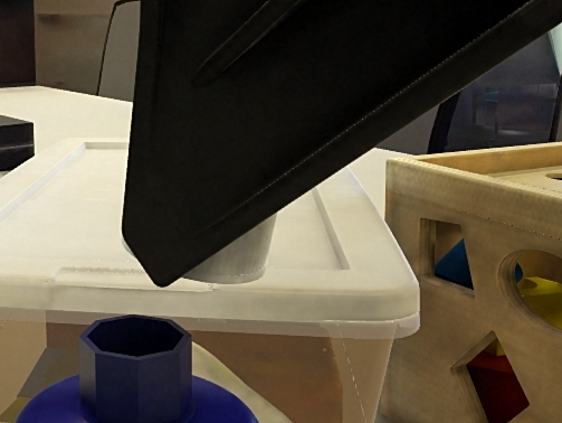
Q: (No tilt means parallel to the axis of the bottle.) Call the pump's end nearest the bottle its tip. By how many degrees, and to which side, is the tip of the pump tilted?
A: 10.7° to the left
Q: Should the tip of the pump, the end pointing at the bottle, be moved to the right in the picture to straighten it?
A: Yes
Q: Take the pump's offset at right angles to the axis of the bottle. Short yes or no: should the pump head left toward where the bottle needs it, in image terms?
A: Yes
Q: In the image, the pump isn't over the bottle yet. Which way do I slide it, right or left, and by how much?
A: Left, 11.3 mm
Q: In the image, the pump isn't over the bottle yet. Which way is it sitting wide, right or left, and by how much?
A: Right, 11.3 mm
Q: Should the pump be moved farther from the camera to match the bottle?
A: Yes
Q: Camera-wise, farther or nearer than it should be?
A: Nearer
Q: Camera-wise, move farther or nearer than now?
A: Farther
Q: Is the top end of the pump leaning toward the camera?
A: Yes
